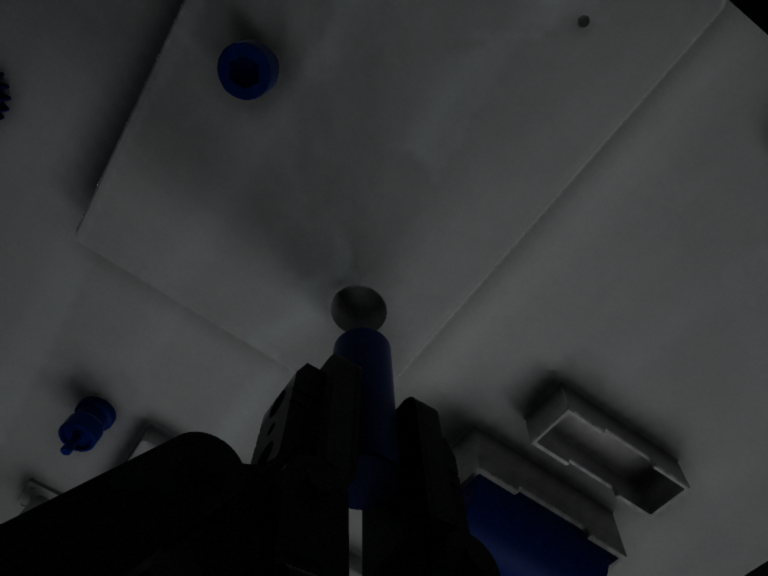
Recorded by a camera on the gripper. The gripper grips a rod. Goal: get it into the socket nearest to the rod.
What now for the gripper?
Swing the rod's tail end 6 degrees left, pivoting on its leading end. Move the rod 4 mm left and 3 mm towards the camera. Then guide it straight in.
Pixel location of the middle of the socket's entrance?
(358, 310)
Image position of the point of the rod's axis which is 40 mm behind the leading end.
(361, 451)
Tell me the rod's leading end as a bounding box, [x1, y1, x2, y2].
[333, 326, 391, 375]
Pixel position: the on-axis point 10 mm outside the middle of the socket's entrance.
(354, 327)
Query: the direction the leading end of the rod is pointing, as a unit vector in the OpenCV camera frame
[-0.03, -0.45, 0.89]
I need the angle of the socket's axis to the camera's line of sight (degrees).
30 degrees
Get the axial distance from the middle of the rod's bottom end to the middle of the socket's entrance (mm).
16 mm
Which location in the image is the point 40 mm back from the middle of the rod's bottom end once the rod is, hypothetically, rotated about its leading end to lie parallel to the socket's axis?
(341, 451)
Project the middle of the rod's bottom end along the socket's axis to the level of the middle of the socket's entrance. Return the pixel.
(368, 322)
